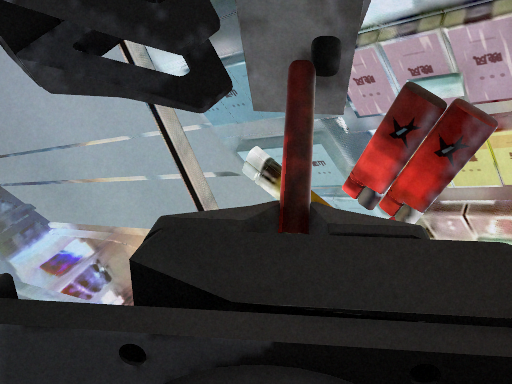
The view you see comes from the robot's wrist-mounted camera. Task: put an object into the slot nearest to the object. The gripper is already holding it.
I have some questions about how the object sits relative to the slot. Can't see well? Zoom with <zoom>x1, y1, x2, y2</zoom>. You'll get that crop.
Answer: <zoom>170, 0, 470, 300</zoom>
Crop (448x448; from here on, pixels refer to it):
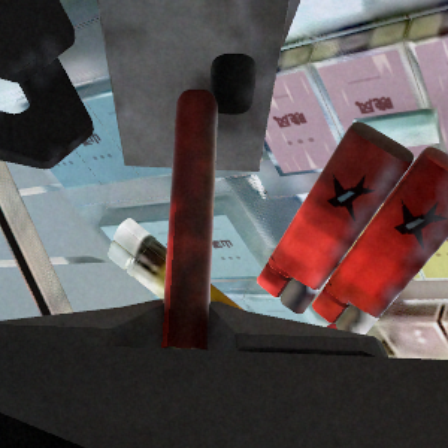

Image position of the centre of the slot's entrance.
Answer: (232, 85)

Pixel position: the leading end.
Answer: (197, 113)

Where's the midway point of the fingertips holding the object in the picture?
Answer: (187, 326)

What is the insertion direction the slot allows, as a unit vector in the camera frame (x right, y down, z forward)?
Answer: [0.10, -0.93, 0.35]

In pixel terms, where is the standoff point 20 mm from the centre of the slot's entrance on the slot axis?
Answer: (228, 156)

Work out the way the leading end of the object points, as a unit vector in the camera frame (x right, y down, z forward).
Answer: [0.08, -0.94, 0.34]

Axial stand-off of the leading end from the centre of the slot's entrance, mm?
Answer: 4 mm

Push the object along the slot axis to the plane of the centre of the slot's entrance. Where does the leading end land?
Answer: (198, 99)

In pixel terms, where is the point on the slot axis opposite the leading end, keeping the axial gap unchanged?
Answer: (231, 100)

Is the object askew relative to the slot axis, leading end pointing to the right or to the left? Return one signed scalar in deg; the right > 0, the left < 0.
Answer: -1

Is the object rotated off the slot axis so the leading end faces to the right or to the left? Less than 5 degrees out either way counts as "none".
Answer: none

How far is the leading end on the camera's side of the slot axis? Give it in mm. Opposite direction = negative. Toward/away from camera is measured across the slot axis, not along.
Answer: -6
